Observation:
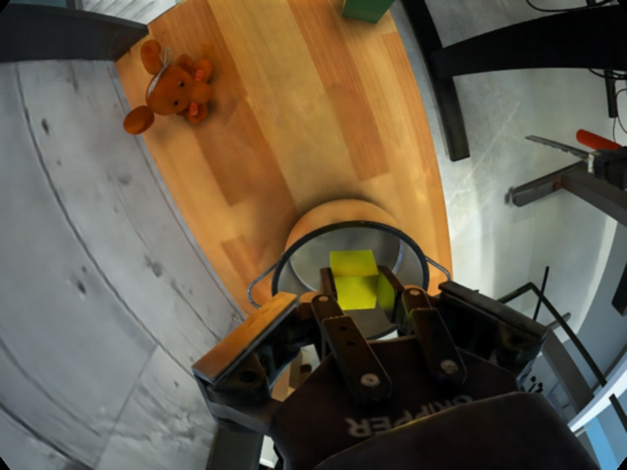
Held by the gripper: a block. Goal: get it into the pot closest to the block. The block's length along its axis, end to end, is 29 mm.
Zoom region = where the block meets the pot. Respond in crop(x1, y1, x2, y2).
crop(140, 70, 470, 400)
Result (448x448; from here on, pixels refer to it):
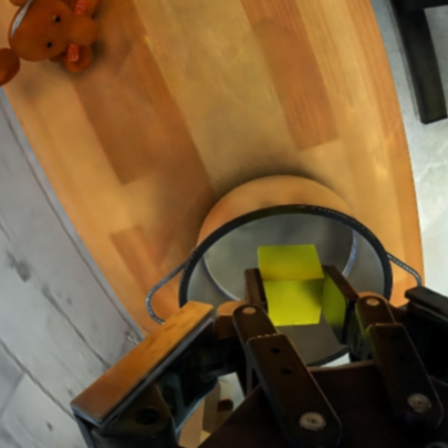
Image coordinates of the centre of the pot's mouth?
(288, 305)
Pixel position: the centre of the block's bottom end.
(285, 267)
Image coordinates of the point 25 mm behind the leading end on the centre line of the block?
(290, 298)
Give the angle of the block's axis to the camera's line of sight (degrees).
36°
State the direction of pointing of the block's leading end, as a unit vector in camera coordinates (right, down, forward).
[0.02, -0.48, 0.88]
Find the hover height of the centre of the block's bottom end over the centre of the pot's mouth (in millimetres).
2.9 mm
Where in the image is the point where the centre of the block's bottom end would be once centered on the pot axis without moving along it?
(288, 309)
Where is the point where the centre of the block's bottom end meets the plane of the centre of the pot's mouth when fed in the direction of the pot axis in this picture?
(285, 264)
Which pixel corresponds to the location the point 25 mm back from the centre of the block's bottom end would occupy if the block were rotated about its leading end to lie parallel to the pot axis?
(290, 297)
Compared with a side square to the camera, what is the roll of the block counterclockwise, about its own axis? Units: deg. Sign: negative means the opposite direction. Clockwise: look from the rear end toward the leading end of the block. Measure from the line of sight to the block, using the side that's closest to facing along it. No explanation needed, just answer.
-10
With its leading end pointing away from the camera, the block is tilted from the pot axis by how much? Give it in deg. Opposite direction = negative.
-1
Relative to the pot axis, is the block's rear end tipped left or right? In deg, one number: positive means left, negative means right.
0
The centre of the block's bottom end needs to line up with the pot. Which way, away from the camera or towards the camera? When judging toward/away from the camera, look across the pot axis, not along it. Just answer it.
away
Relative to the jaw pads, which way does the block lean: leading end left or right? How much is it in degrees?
right, 4°
